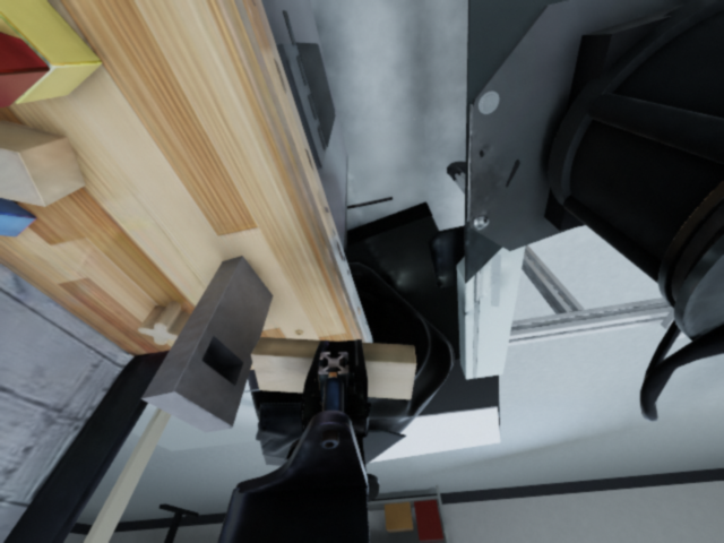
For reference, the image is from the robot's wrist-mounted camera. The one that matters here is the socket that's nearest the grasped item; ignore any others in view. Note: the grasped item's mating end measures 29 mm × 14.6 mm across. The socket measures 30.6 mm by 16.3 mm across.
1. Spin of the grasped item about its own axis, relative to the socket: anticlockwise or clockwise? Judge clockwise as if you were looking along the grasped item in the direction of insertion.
clockwise
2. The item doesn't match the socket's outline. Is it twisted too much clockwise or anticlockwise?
clockwise
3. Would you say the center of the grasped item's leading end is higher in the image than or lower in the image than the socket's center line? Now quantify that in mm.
lower, 5.5 mm
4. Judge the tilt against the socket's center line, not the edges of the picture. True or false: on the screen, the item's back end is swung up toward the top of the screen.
False
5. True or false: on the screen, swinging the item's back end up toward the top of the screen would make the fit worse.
False
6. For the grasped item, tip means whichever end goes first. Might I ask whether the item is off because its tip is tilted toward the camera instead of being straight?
Yes
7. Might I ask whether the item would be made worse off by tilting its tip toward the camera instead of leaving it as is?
Yes
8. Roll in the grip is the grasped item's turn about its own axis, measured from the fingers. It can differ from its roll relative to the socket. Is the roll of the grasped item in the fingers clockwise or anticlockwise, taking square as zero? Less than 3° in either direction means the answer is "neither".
neither
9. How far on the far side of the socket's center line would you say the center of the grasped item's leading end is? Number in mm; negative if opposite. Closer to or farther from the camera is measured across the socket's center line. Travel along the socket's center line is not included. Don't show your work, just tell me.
2.2
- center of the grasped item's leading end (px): (259, 363)
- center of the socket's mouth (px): (224, 361)
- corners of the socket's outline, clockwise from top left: (213, 335), (243, 362), (235, 386), (201, 360)
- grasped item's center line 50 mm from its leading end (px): (343, 370)
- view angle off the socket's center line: 51°
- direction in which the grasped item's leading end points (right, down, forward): [-1.00, -0.05, 0.07]
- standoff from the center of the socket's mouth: 21.3 mm
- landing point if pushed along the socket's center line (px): (228, 370)
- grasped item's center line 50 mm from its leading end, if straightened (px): (339, 346)
